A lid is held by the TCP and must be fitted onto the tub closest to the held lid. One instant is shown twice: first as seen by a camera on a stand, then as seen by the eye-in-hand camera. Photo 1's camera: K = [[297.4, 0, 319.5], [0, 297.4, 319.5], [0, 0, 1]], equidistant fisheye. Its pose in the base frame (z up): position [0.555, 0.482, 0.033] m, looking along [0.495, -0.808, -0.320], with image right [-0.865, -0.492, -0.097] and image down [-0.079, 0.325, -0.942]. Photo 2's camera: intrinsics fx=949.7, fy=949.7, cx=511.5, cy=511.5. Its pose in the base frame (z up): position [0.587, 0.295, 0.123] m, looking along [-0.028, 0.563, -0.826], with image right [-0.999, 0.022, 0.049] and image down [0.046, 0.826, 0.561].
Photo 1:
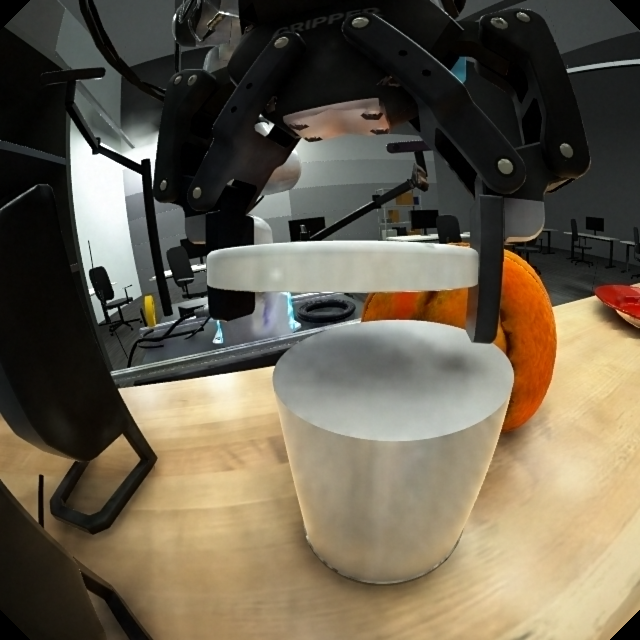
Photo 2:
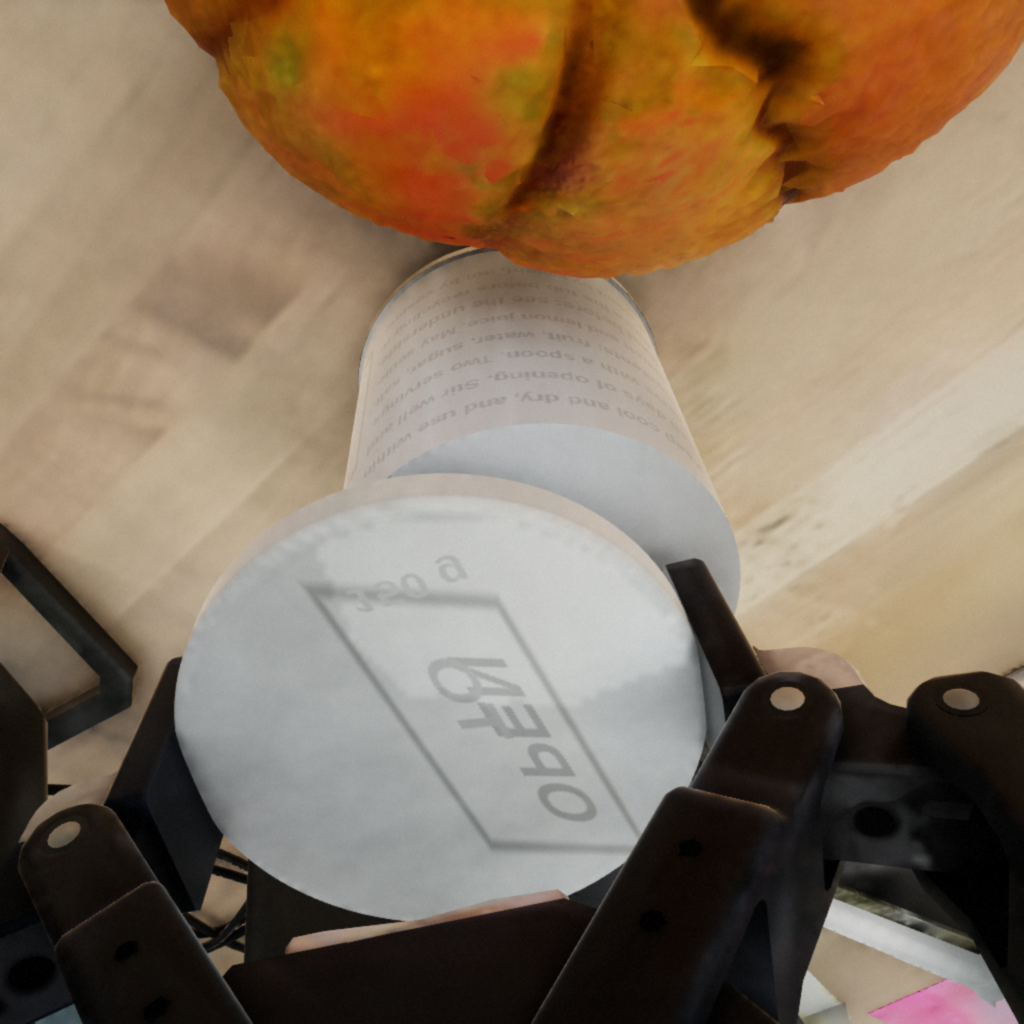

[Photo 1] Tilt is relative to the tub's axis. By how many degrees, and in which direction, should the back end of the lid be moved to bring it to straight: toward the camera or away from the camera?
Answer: 7°, toward the camera
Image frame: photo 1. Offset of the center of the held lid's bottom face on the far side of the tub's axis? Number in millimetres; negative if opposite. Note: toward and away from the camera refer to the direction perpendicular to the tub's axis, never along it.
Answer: 7.1
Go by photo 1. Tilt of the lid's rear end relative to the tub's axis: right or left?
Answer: right
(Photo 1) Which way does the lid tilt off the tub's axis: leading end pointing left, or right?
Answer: left
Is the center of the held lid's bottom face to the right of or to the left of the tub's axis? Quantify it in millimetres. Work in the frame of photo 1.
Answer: 14.3 mm left
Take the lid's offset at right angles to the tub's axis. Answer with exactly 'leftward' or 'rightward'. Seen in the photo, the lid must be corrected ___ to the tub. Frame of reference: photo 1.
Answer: rightward
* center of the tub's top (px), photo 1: (393, 359)
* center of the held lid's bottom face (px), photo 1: (342, 277)
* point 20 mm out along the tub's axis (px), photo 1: (392, 295)
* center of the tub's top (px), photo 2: (536, 603)
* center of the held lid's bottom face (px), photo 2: (445, 702)
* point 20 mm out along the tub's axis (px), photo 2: (544, 682)
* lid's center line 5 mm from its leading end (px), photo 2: (445, 723)
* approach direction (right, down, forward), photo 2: [-0.05, -0.56, 0.83]
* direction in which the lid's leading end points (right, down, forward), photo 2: [-0.06, -0.44, 0.90]
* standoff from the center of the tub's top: 24.6 mm
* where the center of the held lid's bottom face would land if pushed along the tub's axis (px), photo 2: (446, 602)
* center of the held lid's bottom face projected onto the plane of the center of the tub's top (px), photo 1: (347, 351)
